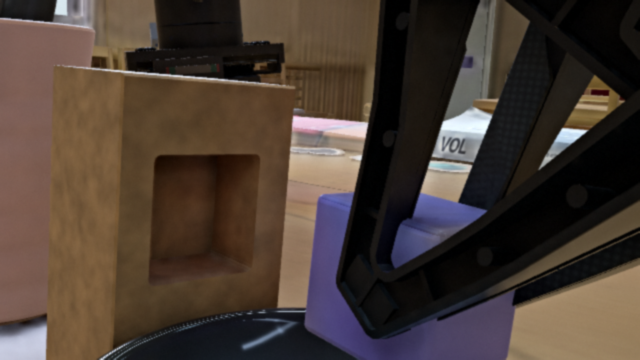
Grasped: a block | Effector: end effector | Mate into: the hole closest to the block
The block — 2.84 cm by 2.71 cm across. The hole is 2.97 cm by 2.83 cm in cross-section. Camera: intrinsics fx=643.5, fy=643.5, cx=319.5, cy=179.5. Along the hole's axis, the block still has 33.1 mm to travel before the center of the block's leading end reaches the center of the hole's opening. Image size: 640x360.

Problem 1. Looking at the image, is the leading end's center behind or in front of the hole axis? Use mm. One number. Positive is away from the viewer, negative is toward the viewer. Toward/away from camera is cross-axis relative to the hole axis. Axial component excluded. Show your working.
Leading end at (356, 255), hole at (207, 217)
Gap along the axis ≈ 33.1 mm
Pushed straight in, it lands at (263, 221)
Its miss has a component of 53.8 px away from the viewer
Scale that way ≈ 3.32 px/mm
Offset = 53.8 / 3.32 = 16.2 mm
Answer: 16.2
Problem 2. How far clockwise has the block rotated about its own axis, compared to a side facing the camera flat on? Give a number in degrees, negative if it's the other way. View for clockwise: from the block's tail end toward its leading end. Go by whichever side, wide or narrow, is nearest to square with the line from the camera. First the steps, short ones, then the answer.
Across its leading end, its midline runs from (348, 318) to (363, 189)
Square to the camera, that would run from (331, 318) to (380, 193)
So it's rolled about 21° anticlockwise
Answer: -21
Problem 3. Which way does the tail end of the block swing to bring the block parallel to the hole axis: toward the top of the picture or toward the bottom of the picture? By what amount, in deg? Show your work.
Leading end at (356, 255)
30 mm back along its center line: (472, 301)
If it were straight, that would be at (473, 297)
The difference has a component of 4.1 px toward the bottom of the picture
At about 5.61 px/mm, that's 4.1 / 5.61 = 0.7 mm
Its tail end leans asin(0.7 / 30) = 1° that way, so its leading end points toward the top of the picture
Answer: 1 deg up
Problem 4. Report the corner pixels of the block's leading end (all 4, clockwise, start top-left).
(314, 192), (406, 187), (390, 308), (300, 329)
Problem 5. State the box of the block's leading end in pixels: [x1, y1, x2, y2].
[300, 187, 406, 329]
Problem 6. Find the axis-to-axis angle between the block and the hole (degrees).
1
